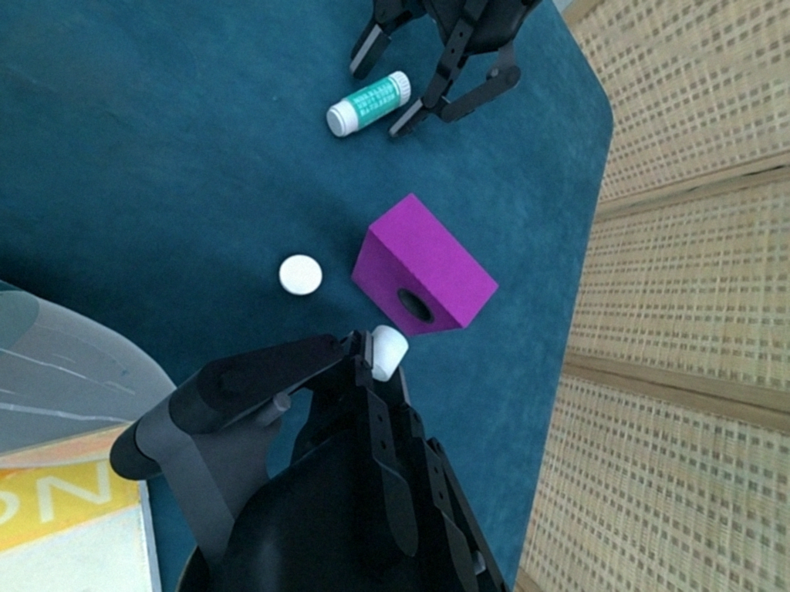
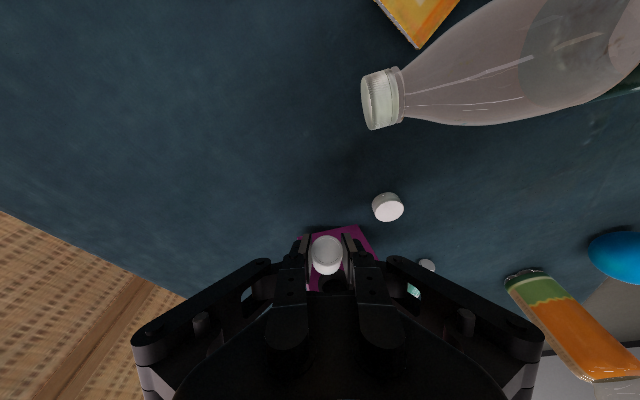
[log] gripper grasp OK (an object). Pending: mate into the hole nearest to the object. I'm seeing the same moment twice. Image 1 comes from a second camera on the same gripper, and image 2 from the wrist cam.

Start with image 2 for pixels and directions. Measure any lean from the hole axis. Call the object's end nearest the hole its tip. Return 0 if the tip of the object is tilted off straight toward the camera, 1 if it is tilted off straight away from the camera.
1

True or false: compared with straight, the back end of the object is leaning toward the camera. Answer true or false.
true

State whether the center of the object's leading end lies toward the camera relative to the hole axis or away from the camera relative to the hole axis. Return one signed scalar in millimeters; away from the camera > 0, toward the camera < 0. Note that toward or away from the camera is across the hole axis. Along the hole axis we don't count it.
8.8

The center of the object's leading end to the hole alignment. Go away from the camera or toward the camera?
Toward

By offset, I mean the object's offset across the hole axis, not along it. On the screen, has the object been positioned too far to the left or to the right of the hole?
It has been positioned too far to the left.

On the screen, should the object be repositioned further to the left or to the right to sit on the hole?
It should be repositioned further to the right.

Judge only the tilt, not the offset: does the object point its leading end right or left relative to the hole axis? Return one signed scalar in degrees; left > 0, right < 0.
1

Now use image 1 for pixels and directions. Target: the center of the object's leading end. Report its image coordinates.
(391, 338)

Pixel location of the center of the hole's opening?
(414, 306)

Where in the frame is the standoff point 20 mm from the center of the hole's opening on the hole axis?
(394, 327)

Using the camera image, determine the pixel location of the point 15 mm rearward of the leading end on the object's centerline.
(379, 355)

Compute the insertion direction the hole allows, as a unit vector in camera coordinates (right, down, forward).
[0.67, -0.66, 0.35]

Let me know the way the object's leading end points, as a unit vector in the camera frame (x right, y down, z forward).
[0.50, -0.64, 0.59]

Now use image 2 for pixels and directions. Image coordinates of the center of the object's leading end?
(326, 259)

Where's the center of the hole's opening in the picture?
(335, 284)

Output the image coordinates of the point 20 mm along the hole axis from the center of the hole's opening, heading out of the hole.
(336, 272)

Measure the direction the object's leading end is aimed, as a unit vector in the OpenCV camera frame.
[0.02, 0.57, 0.82]

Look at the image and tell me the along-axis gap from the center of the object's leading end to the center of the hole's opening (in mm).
23.7 mm

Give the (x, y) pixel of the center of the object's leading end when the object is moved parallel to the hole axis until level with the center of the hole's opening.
(326, 274)

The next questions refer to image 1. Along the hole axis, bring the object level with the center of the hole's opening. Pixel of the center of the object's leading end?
(414, 314)

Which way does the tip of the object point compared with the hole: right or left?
Left
